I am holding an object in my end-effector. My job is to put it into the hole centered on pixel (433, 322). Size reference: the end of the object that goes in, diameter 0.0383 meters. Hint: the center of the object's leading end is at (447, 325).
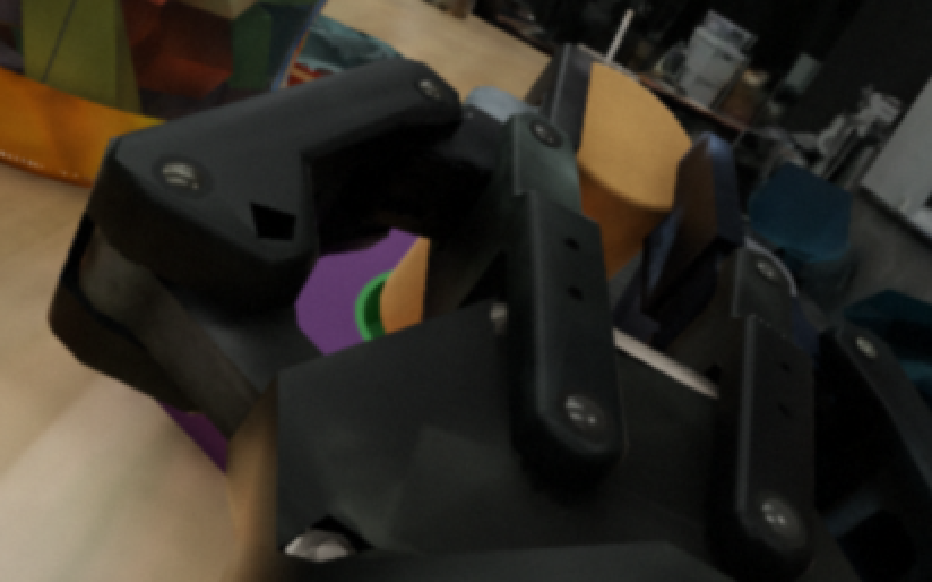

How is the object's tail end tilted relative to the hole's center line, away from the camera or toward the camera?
toward
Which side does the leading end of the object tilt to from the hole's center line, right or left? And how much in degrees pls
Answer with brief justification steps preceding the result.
Leading end at (447, 325)
50 mm back along its center line: (554, 207)
If it were straight, that would be at (503, 167)
The difference has a component of 60.3 px right
At about 4.62 px/mm, that's 60.3 / 4.62 = 13.1 mm
Its tail end leans asin(13.1 / 50) = 15° that way, so its leading end points left
Final answer: left, 15°
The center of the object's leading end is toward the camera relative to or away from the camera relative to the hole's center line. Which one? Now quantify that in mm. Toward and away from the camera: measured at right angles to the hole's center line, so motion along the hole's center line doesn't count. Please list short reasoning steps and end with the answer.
Leading end at (447, 325), hole at (433, 322)
Gap along the axis ≈ 24.7 mm
Pushed straight in, it lands at (424, 388)
Its miss has a component of 65.6 px toward the camera
Scale that way ≈ 2.55 px/mm
Offset = 65.6 / 2.55 = 25.7 mm
Final answer: toward, 25.7 mm
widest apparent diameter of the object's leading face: 151 px
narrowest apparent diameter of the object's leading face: 109 px
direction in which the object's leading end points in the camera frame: [-0.48, 0.53, 0.70]
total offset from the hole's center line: 26.0 mm
